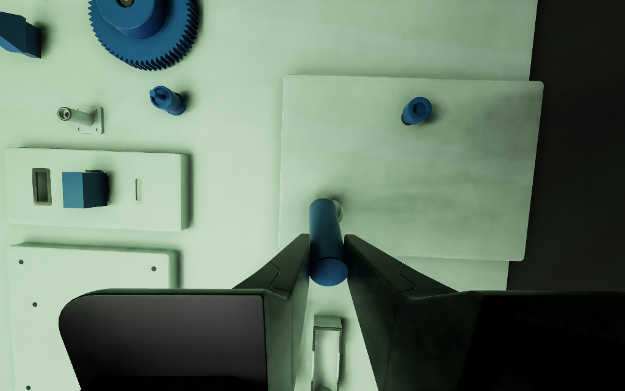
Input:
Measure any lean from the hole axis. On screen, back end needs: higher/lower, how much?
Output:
Higher, 22°
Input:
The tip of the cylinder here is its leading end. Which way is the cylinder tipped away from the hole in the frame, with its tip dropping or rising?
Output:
rising
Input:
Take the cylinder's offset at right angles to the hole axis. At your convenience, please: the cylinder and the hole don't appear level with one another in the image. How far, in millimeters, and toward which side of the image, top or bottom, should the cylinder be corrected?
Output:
Toward the bottom, 2.6 mm
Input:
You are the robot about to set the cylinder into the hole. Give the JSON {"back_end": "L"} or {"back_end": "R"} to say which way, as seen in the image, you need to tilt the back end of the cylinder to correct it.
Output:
{"back_end": "L"}
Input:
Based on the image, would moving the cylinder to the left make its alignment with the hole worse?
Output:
Yes
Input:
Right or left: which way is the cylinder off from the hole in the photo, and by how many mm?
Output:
Left, 4.4 mm
